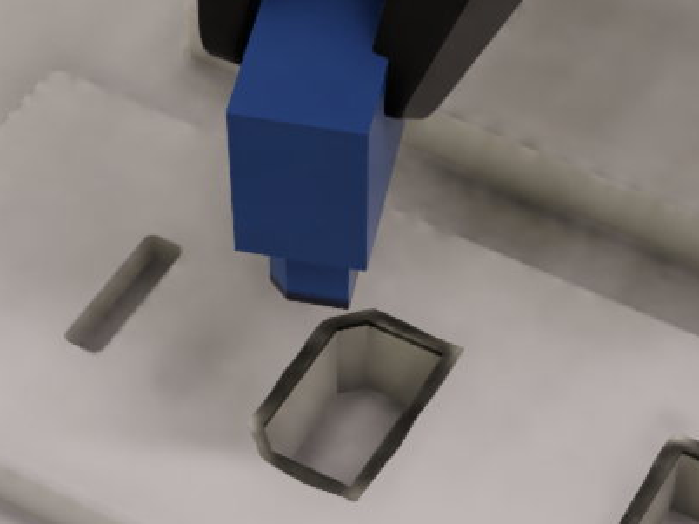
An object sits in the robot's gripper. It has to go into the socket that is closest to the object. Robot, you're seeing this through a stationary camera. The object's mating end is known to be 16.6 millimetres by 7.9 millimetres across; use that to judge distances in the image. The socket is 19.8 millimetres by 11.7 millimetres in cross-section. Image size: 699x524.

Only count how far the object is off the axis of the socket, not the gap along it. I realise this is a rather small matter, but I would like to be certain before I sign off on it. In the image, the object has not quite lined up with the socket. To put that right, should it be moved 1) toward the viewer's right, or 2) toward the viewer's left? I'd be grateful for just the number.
1

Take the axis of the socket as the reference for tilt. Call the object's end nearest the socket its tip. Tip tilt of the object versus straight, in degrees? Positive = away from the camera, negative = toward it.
+2°

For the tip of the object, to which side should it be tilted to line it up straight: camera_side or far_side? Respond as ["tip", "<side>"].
["tip", "camera_side"]

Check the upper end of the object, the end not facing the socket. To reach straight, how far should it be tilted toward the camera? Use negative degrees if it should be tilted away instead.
-2°

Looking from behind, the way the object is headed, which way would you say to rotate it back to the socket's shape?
Clockwise.

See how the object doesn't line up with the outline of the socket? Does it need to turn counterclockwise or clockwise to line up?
clockwise

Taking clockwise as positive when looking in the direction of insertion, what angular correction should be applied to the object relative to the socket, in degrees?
18°

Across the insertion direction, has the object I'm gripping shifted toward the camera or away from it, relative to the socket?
It has shifted away from the camera.

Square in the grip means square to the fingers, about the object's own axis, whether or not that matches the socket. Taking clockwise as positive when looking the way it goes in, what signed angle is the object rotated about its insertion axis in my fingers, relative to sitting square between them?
-14°
